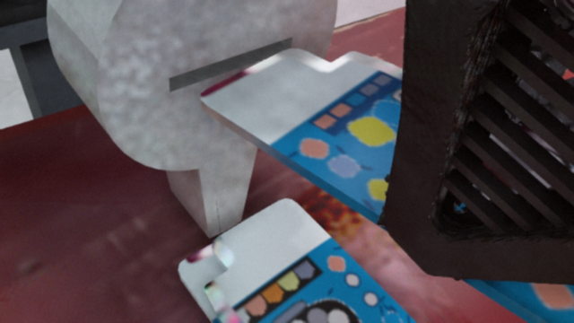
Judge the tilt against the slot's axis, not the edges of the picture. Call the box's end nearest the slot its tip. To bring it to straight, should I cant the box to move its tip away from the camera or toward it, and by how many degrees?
Tip away from the camera, 4°

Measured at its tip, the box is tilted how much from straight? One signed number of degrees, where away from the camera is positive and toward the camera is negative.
-4°

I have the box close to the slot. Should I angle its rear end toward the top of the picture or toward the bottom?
Bottom

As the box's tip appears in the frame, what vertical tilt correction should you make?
Tip tilted up
